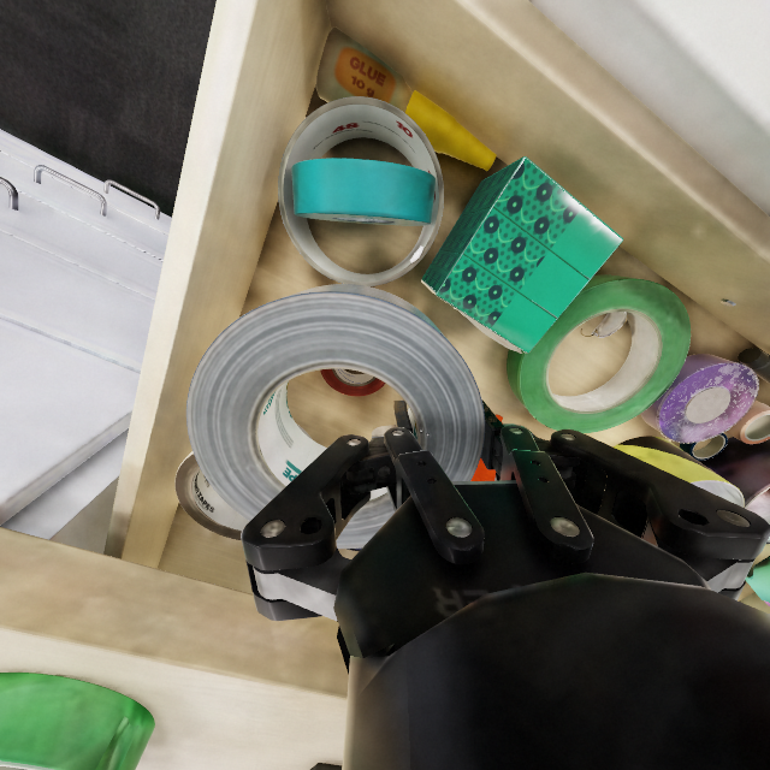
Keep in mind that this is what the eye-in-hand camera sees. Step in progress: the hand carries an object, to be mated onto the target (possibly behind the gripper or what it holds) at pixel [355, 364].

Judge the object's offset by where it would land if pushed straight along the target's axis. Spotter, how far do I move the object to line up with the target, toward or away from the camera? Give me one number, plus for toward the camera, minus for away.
+8.6 mm
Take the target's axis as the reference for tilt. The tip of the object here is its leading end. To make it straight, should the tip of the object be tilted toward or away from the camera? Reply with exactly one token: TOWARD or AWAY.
TOWARD
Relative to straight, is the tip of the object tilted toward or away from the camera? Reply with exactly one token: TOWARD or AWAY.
AWAY
